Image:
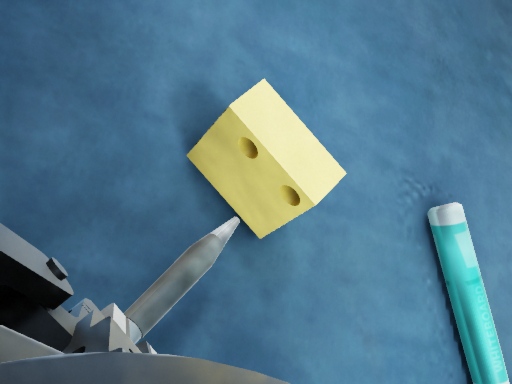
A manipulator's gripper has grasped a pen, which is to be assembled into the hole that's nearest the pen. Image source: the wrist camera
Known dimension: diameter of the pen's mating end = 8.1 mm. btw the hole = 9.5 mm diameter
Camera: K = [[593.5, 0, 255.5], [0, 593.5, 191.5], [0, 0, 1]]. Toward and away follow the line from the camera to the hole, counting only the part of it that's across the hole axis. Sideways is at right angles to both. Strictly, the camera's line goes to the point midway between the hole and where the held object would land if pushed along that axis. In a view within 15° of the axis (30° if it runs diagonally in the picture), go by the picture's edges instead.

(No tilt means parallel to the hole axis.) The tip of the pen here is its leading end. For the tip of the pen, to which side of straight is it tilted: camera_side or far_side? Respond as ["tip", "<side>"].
["tip", "far_side"]
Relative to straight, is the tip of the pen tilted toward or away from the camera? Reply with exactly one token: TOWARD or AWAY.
AWAY
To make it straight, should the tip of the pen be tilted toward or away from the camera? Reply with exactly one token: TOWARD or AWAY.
TOWARD
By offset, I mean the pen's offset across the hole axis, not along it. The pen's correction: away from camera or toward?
Toward the camera.
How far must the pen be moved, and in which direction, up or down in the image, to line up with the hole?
7.0 mm down
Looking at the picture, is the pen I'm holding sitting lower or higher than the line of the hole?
higher
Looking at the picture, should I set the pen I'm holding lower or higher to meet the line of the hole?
lower
